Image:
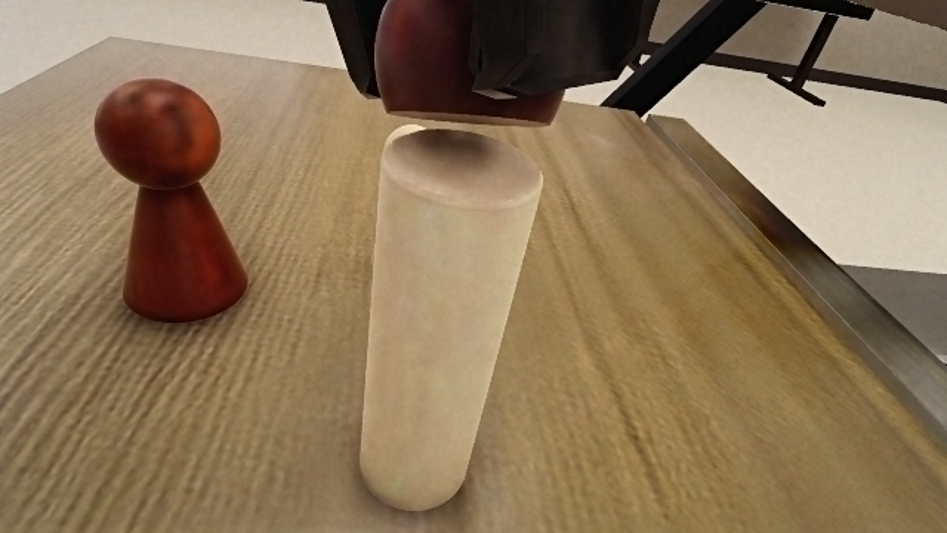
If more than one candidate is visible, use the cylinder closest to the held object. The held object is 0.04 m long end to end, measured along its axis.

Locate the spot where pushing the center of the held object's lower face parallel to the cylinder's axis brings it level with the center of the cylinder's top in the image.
(462, 158)
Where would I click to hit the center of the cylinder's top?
(464, 159)
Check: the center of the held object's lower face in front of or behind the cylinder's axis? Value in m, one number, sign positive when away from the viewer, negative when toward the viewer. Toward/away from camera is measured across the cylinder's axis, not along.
-0.0001
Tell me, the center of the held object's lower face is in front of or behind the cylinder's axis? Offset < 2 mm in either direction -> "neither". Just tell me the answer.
neither
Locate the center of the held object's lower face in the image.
(468, 119)
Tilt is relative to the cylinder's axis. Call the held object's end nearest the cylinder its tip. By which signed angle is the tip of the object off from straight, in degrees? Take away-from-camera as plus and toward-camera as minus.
-23°
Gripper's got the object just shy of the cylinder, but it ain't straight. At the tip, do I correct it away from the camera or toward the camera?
Away
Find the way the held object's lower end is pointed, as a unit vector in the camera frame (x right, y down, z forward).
[-0.07, 0.97, 0.21]
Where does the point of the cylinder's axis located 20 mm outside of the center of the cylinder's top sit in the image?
(484, 42)
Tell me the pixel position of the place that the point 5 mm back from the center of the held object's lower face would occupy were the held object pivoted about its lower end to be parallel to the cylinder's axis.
(473, 90)
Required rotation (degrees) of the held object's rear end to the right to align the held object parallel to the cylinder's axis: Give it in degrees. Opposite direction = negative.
6
